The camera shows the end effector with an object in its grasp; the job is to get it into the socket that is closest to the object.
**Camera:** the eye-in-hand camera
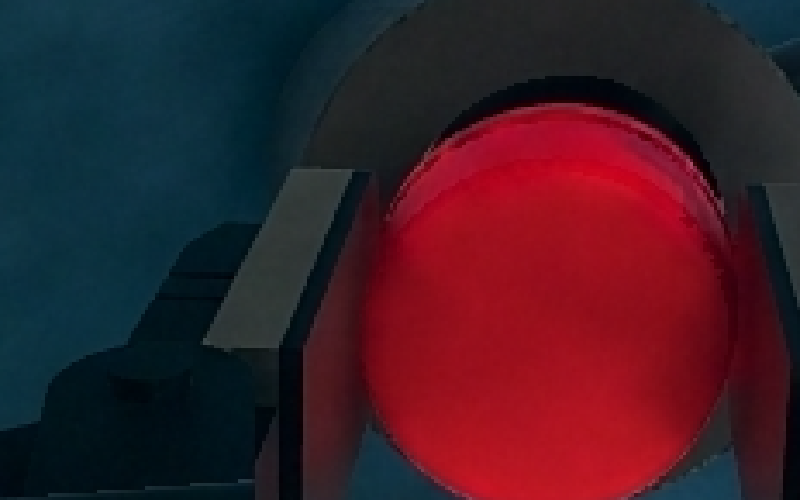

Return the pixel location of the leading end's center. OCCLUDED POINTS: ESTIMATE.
(556, 275)
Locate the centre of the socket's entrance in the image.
(564, 235)
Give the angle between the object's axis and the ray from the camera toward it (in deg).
20°
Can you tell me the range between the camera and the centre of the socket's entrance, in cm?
18.4 cm
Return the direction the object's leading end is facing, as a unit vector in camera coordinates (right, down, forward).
[-0.06, -0.16, 0.98]
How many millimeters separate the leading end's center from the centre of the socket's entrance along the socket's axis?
Hard to tell when looking along the axis: about 14 to 33 mm. A look from the side would settle it.
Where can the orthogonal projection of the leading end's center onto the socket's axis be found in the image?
(557, 272)
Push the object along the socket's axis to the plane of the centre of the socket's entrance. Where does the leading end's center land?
(563, 237)
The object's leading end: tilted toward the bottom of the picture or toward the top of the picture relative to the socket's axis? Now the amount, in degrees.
Up, 10°
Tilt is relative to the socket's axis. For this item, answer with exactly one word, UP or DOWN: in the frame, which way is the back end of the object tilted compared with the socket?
DOWN
